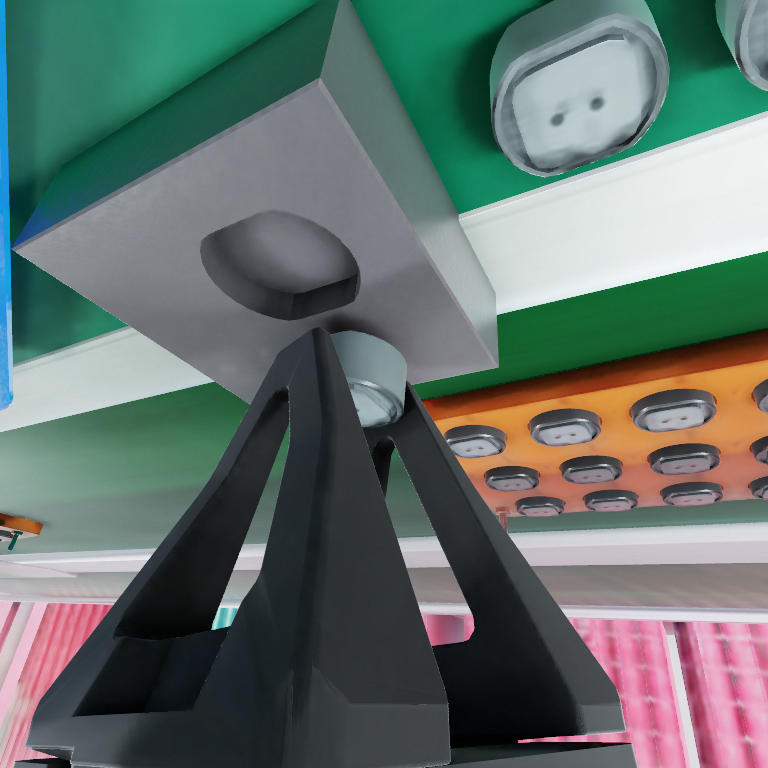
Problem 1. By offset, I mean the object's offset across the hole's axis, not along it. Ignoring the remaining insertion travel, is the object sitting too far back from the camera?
Yes.

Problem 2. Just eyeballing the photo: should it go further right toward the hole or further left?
It should go further left.

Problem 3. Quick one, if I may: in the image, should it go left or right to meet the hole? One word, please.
left
